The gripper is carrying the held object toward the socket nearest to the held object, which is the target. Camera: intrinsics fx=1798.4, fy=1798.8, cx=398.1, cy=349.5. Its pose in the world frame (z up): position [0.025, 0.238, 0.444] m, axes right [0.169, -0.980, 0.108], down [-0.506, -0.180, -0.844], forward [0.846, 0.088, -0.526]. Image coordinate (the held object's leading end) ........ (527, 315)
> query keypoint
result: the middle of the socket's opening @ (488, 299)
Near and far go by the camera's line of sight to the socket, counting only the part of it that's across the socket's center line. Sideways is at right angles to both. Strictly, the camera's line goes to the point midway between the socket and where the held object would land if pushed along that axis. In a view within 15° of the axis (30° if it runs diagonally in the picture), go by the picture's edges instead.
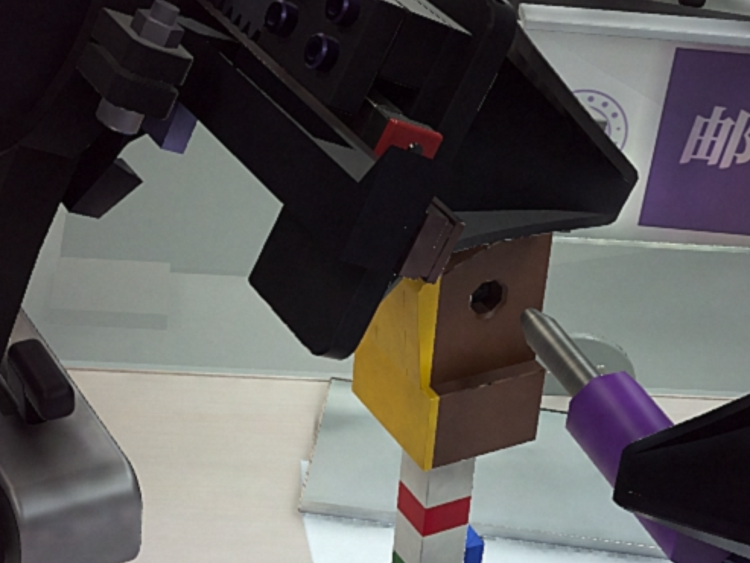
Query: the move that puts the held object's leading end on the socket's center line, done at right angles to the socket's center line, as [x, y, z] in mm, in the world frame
[-1.1, 1.4, -2.4]
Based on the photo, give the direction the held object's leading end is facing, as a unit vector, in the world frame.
[0.82, 0.56, 0.06]
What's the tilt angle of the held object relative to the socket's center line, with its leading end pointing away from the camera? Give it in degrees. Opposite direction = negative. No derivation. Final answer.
1
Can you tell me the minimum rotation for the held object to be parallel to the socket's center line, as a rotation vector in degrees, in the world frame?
[-2, 2, 5]
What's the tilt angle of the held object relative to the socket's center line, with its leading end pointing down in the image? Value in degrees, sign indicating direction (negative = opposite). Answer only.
-6
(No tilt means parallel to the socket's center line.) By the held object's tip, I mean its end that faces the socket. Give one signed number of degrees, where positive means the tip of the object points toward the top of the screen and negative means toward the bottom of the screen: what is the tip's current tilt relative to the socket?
6
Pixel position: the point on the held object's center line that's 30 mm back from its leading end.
(602, 405)
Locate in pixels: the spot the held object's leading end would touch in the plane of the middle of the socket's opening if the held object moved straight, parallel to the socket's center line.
(497, 287)
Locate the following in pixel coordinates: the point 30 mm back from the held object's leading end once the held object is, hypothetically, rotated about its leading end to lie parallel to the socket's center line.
(615, 395)
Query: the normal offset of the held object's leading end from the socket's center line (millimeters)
3 mm
